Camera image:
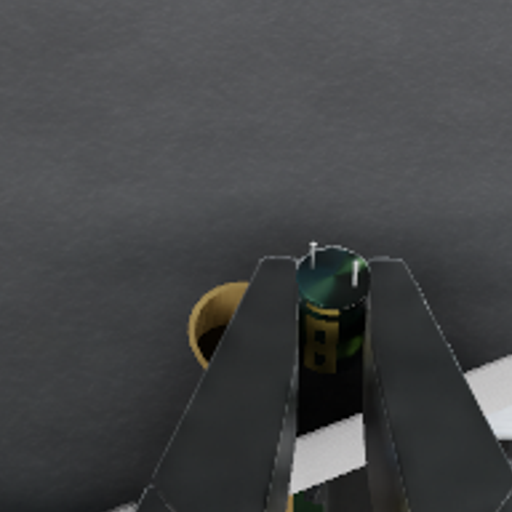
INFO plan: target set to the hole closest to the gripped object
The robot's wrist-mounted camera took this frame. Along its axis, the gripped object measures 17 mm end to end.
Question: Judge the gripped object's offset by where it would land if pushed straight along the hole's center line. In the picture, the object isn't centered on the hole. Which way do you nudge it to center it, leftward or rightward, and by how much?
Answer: Leftward, 10 mm
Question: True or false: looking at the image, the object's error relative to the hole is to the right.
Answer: True
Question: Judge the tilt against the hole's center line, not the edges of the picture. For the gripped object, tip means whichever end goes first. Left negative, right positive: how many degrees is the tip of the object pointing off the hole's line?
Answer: 10°
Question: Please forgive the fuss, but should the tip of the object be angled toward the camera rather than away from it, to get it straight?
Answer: No
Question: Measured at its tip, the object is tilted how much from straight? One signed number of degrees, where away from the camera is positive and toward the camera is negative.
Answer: -8°
